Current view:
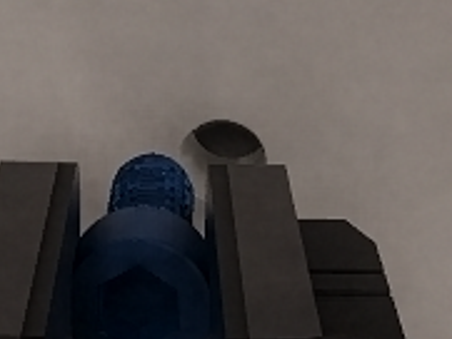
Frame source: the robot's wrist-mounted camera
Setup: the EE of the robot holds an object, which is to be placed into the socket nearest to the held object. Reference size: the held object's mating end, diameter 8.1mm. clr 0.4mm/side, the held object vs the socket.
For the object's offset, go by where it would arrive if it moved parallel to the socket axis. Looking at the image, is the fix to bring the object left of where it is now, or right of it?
The fix is to bring it right.
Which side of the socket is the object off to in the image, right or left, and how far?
Left, 6.0 mm
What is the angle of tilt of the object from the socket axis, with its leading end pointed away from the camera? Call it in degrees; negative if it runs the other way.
1.0
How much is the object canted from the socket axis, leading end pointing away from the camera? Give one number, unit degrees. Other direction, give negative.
1.0
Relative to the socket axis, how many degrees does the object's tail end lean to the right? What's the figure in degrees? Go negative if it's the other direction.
3.6
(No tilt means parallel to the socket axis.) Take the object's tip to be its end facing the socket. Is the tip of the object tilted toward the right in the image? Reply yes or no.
no
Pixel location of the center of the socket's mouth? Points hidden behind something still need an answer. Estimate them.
(221, 162)
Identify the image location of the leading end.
(152, 192)
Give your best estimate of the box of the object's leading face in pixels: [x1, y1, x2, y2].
[110, 152, 194, 231]
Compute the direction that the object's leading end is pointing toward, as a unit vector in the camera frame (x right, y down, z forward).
[0.03, -0.29, 0.96]
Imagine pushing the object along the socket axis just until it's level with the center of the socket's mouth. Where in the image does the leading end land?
(162, 159)
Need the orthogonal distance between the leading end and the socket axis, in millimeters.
6.1
